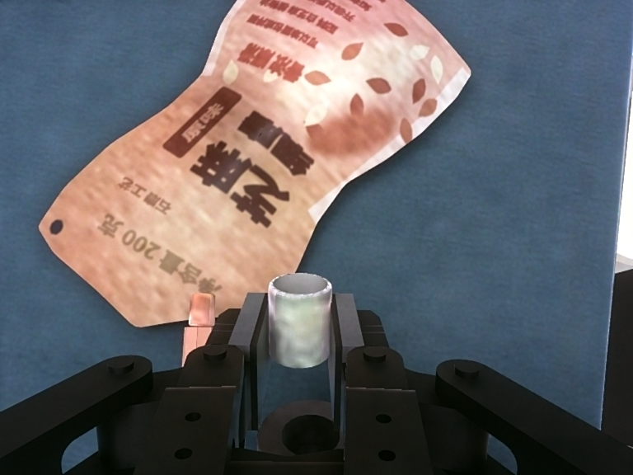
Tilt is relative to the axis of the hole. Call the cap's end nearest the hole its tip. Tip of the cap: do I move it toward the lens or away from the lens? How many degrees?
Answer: Away from the lens, 6°
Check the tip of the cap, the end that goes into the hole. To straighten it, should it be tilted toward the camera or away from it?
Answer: Away from it
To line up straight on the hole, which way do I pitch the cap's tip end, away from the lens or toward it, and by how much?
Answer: Away from the lens, 6°
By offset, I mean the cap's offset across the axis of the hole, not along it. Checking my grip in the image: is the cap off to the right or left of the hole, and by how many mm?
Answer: Left, 3 mm
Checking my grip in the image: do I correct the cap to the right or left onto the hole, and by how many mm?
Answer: Right, 3 mm
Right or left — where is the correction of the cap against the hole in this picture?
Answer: Right
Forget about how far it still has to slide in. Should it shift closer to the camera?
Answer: No
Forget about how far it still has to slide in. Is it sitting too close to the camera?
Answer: Yes
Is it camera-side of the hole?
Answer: Yes.
